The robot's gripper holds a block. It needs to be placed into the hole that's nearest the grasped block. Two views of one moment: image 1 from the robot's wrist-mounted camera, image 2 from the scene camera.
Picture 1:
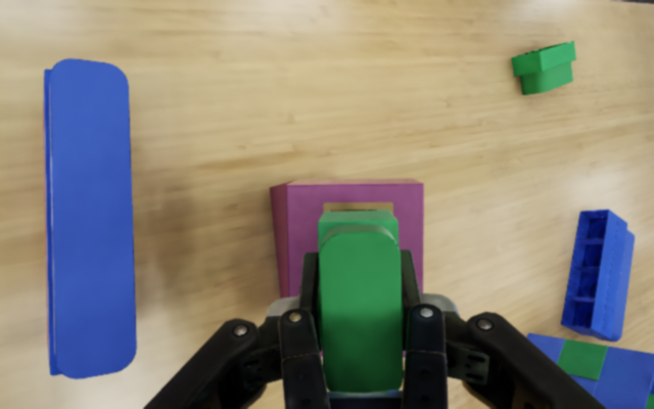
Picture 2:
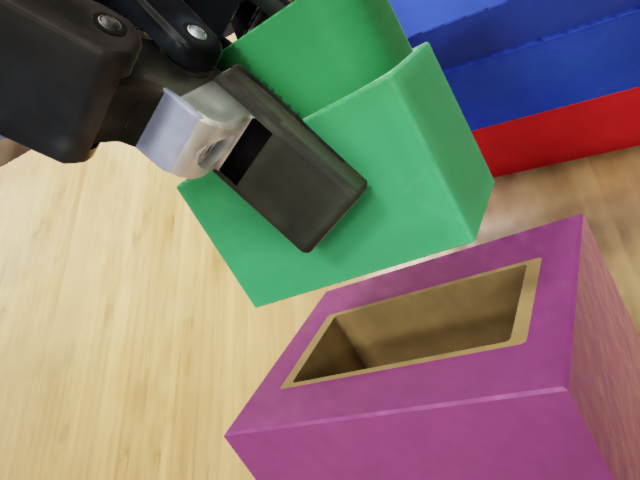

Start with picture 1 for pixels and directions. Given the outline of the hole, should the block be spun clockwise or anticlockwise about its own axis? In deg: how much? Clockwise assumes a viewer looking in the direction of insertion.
1.3° clockwise
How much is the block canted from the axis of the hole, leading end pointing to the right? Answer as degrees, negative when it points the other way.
-0.5
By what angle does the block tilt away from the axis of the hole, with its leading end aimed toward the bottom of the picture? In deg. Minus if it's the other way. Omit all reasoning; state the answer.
1.1
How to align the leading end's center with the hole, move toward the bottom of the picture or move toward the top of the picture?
Down
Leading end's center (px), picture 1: (358, 277)
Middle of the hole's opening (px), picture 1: (358, 270)
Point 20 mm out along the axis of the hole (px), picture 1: (359, 280)
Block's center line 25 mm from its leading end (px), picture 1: (359, 291)
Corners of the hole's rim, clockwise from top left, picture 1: (327, 210), (389, 209), (389, 330), (328, 329)
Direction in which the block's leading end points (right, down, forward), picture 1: [0.05, -0.09, 0.99]
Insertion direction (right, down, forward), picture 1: [0.05, -0.11, 0.99]
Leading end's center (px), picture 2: (370, 247)
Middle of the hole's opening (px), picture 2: (404, 325)
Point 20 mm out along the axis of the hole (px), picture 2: (369, 265)
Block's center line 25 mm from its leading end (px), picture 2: (323, 162)
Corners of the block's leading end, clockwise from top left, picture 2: (301, 250), (495, 180), (475, 241), (253, 308)
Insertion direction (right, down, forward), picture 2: [0.50, 0.83, 0.25]
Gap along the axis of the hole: 24.7 mm
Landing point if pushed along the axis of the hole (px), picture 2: (414, 322)
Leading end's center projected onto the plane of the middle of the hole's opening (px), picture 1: (357, 265)
